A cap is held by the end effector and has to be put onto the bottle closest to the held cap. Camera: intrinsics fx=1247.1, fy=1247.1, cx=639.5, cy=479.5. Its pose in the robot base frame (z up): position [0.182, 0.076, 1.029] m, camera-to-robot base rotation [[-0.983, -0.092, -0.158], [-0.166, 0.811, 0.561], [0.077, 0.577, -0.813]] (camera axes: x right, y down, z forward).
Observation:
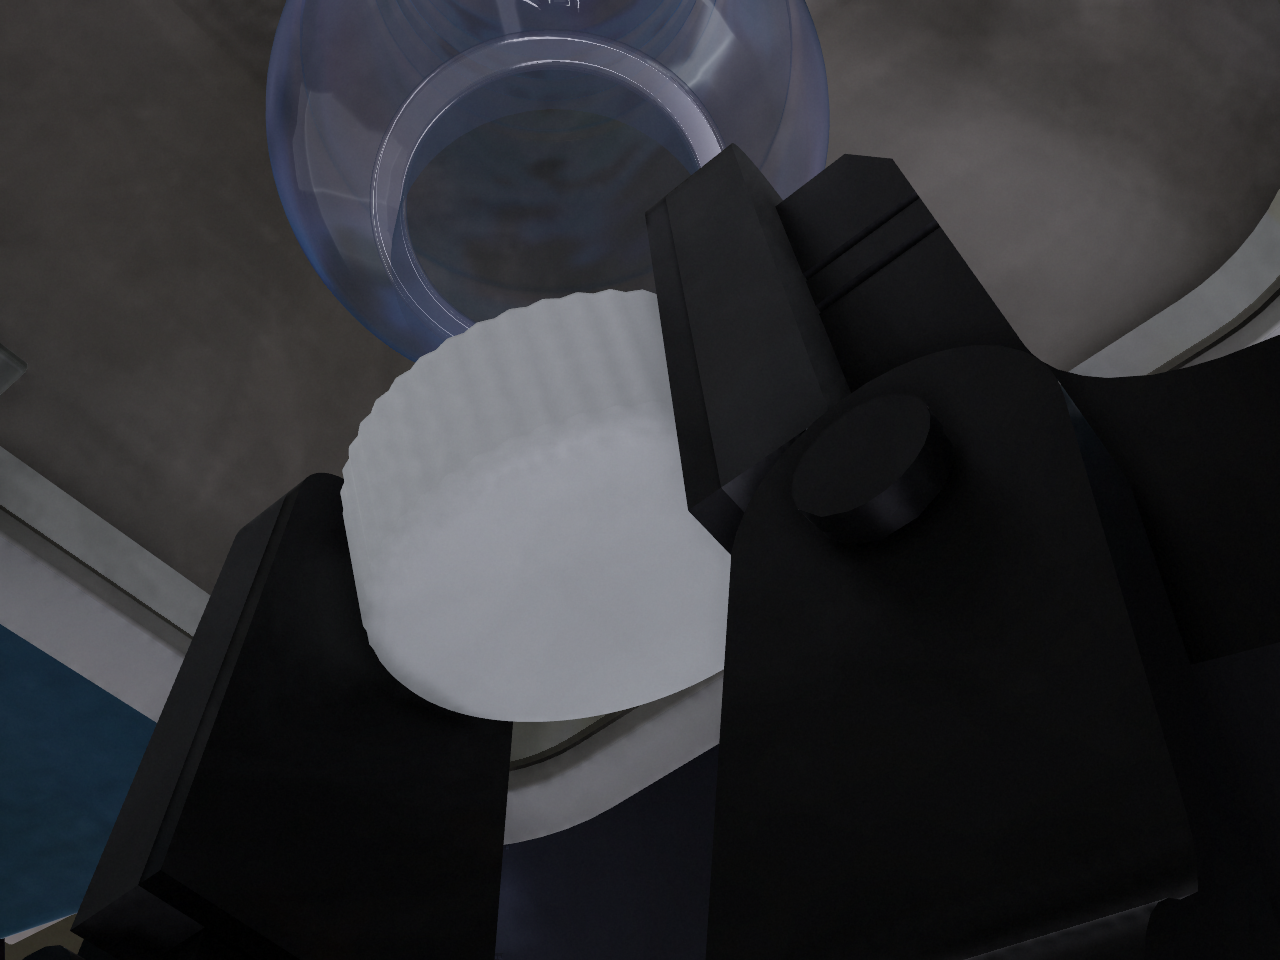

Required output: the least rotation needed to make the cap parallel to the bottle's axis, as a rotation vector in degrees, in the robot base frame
[12, 13, 0]
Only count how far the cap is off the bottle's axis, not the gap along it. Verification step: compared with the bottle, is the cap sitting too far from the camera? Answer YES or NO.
YES
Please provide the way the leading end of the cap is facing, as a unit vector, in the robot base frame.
[0.23, -0.20, -0.95]
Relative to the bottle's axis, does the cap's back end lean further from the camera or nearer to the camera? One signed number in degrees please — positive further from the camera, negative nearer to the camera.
14
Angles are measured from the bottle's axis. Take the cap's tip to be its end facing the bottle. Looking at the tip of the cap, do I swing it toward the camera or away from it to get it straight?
Away
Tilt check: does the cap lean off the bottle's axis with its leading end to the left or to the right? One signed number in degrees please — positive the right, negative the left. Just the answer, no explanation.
-11
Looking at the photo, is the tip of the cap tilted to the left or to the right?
To the left.
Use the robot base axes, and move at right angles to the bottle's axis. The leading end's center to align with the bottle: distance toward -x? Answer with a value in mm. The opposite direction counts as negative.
-1.5
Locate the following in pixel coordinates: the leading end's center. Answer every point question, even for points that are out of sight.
(575, 467)
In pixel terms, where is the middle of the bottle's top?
(555, 219)
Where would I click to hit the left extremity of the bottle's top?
(368, 228)
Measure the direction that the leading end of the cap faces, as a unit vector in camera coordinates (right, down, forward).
[-0.27, -0.73, 0.63]
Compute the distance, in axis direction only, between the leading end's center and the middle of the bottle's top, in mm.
28.1
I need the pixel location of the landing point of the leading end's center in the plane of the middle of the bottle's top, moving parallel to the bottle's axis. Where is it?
(564, 283)
